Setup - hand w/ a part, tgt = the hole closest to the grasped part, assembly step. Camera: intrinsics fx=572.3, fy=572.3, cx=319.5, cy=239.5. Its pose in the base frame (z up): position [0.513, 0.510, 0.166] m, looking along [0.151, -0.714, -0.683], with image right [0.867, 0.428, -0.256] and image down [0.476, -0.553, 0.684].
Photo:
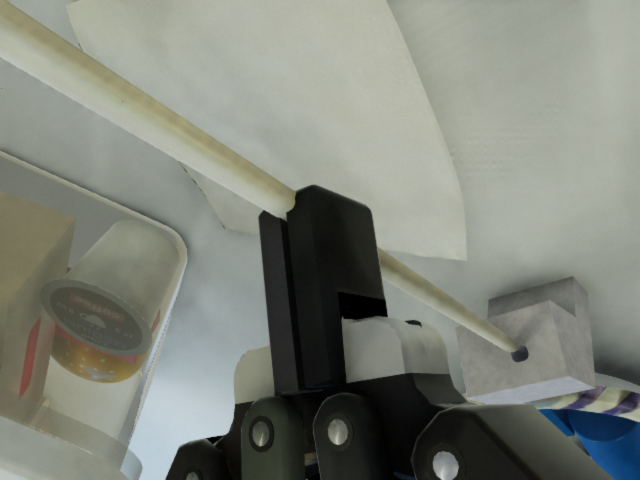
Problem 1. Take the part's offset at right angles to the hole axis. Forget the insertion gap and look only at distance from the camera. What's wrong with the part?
Too far from the camera.

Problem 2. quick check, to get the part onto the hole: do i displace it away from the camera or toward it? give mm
toward the camera, 2.6 mm

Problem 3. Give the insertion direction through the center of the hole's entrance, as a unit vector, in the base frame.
[0.82, -0.39, -0.41]

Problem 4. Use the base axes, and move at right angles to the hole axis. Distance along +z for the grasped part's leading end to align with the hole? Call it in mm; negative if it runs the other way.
2.1

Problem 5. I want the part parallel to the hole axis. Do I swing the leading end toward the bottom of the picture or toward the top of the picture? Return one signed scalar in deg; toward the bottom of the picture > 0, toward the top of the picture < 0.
-3

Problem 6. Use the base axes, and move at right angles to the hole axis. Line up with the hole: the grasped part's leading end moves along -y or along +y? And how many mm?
+y, 1.0 mm

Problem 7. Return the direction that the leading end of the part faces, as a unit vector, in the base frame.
[0.81, -0.44, -0.38]

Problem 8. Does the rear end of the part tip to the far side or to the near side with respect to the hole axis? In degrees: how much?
Near side, 1 degree

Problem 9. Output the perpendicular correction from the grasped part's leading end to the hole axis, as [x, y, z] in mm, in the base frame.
[1.5, 1.0, 2.1]

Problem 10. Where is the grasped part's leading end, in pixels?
(513, 347)

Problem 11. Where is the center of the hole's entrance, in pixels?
(519, 353)

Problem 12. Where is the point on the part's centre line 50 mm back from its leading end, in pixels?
(444, 304)

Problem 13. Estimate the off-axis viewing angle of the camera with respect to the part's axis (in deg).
25 degrees

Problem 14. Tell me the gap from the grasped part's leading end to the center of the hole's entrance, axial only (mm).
0.3 mm

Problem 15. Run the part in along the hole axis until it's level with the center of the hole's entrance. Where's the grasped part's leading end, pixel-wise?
(514, 347)
